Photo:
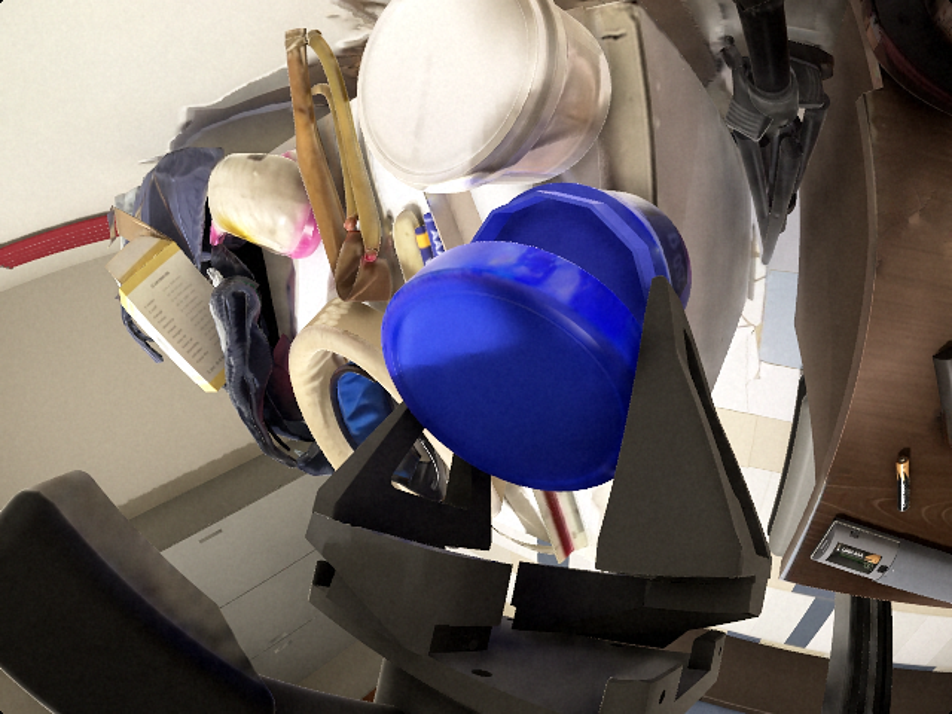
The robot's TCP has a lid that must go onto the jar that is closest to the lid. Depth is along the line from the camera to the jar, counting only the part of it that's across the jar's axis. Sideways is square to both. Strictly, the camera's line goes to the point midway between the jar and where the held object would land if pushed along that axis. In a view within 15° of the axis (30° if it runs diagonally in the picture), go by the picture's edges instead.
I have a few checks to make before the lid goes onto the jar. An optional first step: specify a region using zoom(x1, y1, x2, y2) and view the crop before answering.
zoom(320, 130, 830, 640)
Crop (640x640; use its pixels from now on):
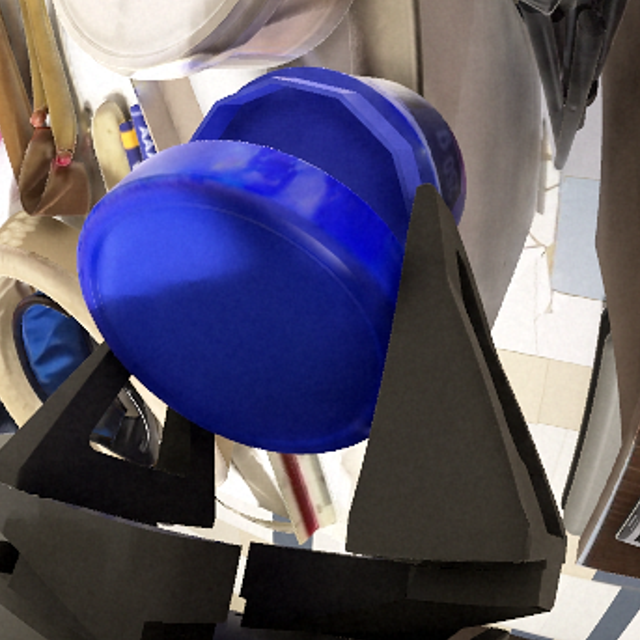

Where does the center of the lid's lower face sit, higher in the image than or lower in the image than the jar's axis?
lower

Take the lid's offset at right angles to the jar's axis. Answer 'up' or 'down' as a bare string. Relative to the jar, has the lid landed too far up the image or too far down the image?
down

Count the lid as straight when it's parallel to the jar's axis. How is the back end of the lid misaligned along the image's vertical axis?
Tilted down
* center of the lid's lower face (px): (252, 299)
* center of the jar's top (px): (281, 218)
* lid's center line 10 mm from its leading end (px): (233, 330)
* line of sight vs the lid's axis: 48.2°
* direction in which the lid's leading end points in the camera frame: [0.47, -0.61, 0.64]
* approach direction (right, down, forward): [0.63, -0.32, 0.71]
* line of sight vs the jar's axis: 32.8°
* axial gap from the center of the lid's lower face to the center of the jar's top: 21.6 mm
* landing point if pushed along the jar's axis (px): (298, 270)
